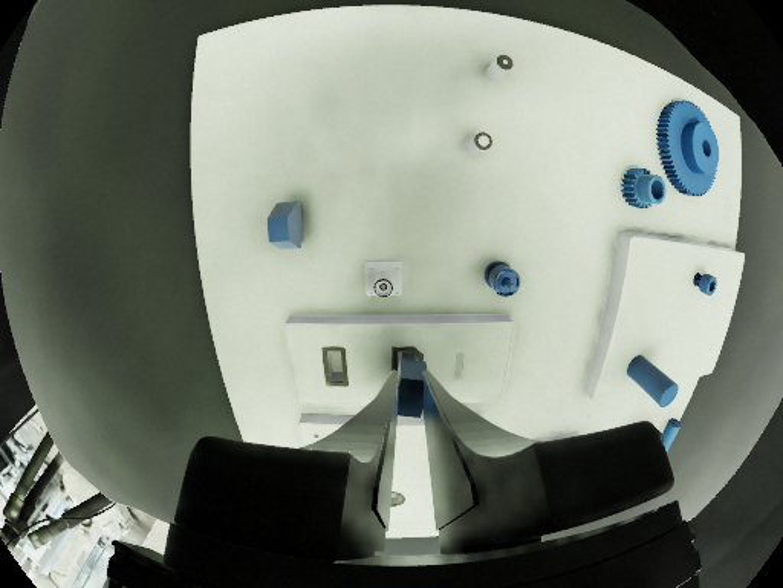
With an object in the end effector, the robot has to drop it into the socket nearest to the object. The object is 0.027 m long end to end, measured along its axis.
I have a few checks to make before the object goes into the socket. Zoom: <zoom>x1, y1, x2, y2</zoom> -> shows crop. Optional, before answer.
<zoom>350, 300, 510, 460</zoom>
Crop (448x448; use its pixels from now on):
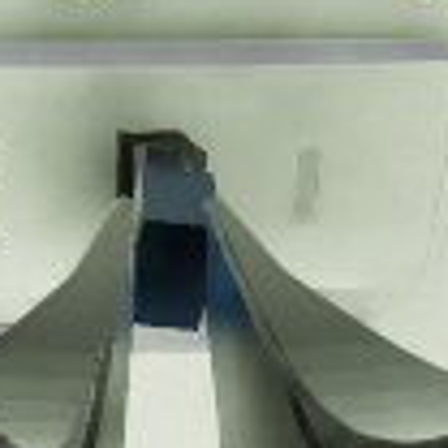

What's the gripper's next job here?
It's lined up and straight, so slide it straight in.

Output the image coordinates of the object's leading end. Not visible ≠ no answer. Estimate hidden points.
(162, 188)

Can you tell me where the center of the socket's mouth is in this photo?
(161, 188)

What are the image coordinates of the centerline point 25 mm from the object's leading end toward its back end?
(169, 270)

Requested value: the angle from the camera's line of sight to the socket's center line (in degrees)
32 deg

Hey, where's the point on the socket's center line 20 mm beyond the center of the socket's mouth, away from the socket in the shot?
(167, 251)

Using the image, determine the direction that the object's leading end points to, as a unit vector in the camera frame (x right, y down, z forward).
[0.00, -0.32, 0.95]

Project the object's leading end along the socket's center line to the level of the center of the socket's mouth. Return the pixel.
(162, 187)
